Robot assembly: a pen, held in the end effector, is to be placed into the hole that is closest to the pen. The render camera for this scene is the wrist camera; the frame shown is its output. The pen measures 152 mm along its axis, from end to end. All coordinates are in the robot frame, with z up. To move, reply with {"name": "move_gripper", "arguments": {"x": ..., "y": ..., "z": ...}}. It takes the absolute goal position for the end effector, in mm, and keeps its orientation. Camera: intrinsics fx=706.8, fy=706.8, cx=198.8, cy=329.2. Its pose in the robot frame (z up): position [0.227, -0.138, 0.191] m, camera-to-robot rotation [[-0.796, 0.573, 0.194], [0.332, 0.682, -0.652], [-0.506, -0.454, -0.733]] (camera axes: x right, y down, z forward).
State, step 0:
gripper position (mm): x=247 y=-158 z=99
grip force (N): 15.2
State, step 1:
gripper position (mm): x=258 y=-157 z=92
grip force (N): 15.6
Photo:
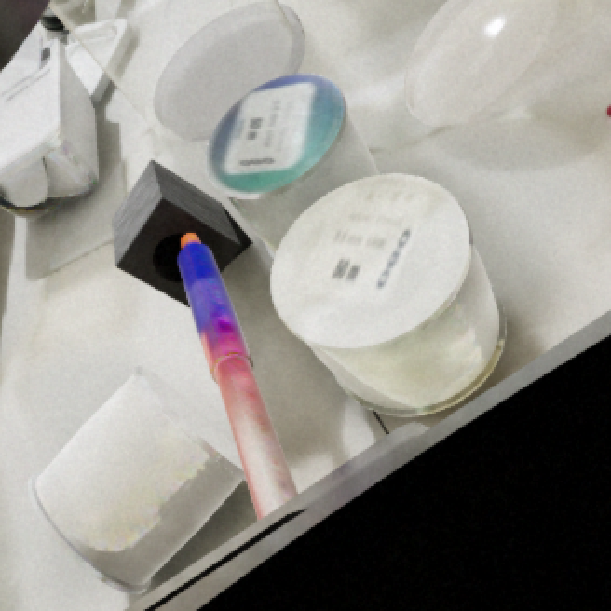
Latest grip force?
15.6 N

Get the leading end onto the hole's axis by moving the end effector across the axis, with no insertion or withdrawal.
{"name": "move_gripper", "arguments": {"x": 265, "y": -156, "z": 88}}

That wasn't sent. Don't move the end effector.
{"name": "move_gripper", "arguments": {"x": 258, "y": -157, "z": 92}}

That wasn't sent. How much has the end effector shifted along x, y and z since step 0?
x=11 y=1 z=-7

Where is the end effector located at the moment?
x=258 y=-157 z=92
